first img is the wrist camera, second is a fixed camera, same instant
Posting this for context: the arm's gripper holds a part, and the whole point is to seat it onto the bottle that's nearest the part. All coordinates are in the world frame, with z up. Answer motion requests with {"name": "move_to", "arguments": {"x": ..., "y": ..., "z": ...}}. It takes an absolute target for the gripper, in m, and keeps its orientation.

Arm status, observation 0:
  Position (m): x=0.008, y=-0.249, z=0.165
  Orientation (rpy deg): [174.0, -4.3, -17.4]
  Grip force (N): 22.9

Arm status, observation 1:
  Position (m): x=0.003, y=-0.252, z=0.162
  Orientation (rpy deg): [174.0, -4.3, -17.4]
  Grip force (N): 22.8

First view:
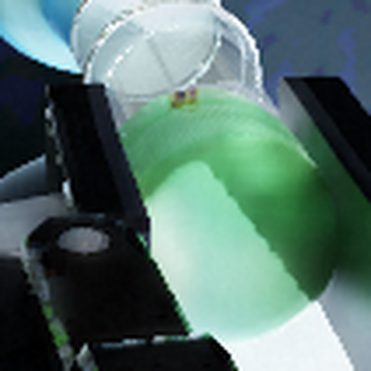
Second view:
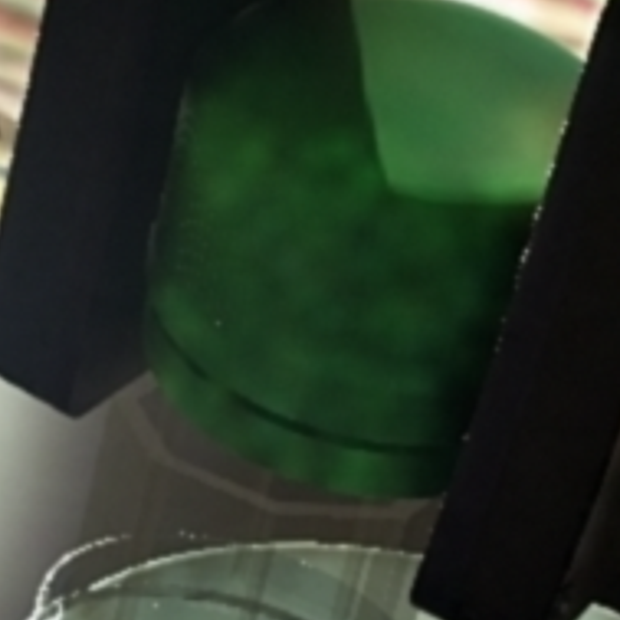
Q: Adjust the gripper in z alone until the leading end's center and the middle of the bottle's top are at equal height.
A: {"name": "move_to", "arguments": {"x": 0.003, "y": -0.252, "z": 0.156}}
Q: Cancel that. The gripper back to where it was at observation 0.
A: {"name": "move_to", "arguments": {"x": 0.008, "y": -0.249, "z": 0.165}}
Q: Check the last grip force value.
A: 22.8 N
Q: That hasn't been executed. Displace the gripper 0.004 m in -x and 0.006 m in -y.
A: {"name": "move_to", "arguments": {"x": -0.001, "y": -0.258, "z": 0.162}}
